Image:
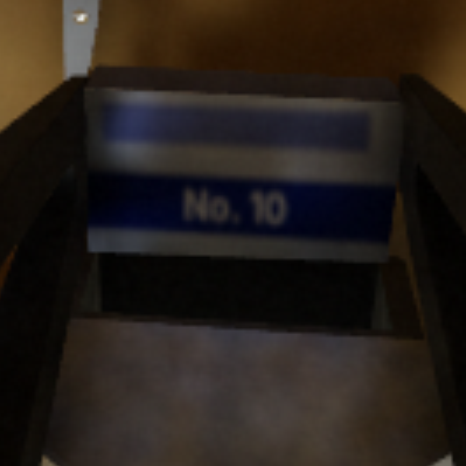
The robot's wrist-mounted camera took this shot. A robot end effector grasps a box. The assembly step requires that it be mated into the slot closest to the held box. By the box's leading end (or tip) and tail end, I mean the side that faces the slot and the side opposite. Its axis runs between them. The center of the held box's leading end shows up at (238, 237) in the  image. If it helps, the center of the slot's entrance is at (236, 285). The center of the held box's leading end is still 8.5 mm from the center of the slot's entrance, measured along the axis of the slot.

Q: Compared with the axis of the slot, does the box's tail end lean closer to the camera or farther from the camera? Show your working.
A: If it were straight, the box would be seen about 47° from end-on
It's seen about 60° from end-on
Its tail end leans 60 - 47 = 13° farther from the camera, so its leading end points closer to the camera
Answer: farther
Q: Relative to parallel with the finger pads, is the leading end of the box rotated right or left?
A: left
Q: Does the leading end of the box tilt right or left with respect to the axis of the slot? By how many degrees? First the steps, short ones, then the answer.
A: Leading end at (238, 237)
20 mm back along its center line: (243, 125)
If it were straight, that would be at (242, 139)
The difference has a component of 0.1 px right
At about 6.08 px/mm, that's 0.1 / 6.08 = 0.0 mm
Its tail end leans asin(0.0 / 20) = 0° that way
Answer: 0°
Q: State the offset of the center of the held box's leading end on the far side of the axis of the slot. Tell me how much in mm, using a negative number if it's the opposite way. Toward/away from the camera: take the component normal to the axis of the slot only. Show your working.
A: Leading end at (238, 237), slot at (236, 285)
Gap along the axis ≈ 8.5 mm
Pushed straight in, it lands at (236, 275)
Its miss has a component of 10.1 px farther from the camera
Scale that way ≈ 4.63 px/mm
Offset = 10.1 / 4.63 = 2.2 mm
Answer: 2.2
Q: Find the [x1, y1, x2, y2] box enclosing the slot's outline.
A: [77, 245, 392, 331]
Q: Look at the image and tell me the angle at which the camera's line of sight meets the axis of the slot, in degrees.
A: 43
